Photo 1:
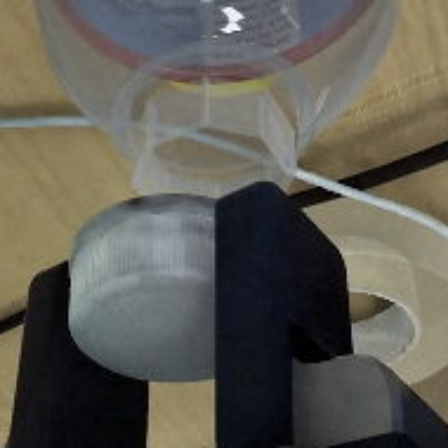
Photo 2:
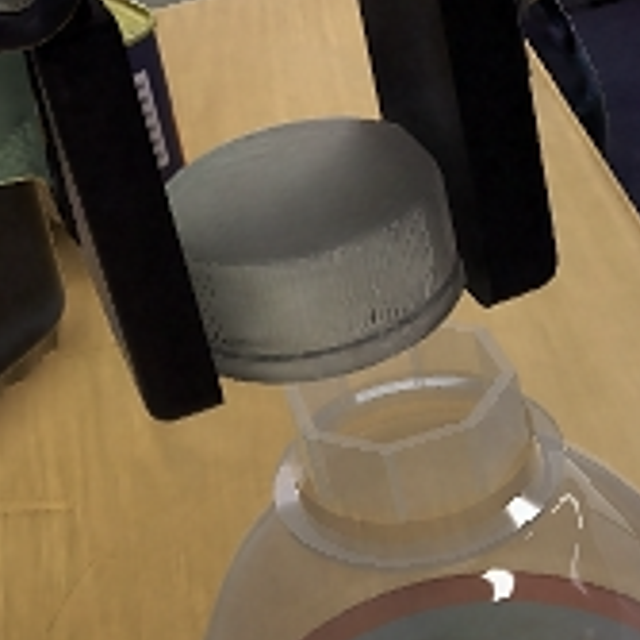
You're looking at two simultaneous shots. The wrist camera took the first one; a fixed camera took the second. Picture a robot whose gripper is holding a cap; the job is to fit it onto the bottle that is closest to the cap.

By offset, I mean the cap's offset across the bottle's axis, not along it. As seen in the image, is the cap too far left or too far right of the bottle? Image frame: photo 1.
Too far left
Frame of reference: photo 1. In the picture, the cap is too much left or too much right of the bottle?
Too much left
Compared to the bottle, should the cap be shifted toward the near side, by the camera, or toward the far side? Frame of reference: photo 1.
Toward the near side, 3 mm.
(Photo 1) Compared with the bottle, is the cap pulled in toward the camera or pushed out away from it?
Pushed out
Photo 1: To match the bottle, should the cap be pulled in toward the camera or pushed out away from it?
Pulled in
